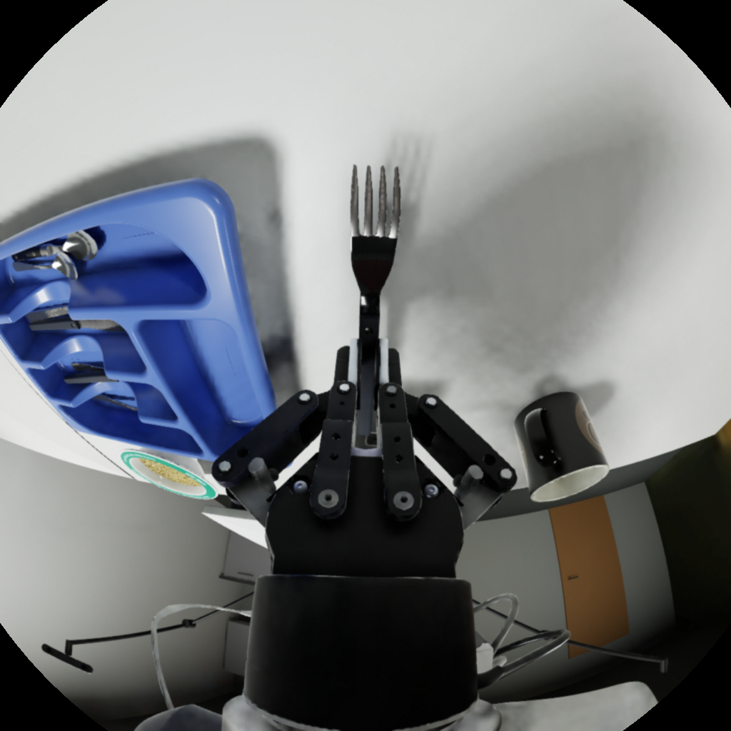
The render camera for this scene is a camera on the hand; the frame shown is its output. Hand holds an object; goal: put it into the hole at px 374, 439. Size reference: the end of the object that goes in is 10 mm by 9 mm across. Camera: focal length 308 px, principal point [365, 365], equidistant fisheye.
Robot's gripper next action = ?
Tilt the object's tail end 4° to the near side, pivoting on its leading end. Move the object 8.0 mm right and 1.3 mm to the near side. Then push it straight in.
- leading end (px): [364, 431]
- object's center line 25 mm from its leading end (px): [365, 411]
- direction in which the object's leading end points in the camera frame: [-0.03, 0.73, 0.68]
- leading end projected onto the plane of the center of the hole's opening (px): [364, 437]
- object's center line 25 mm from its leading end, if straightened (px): [365, 413]
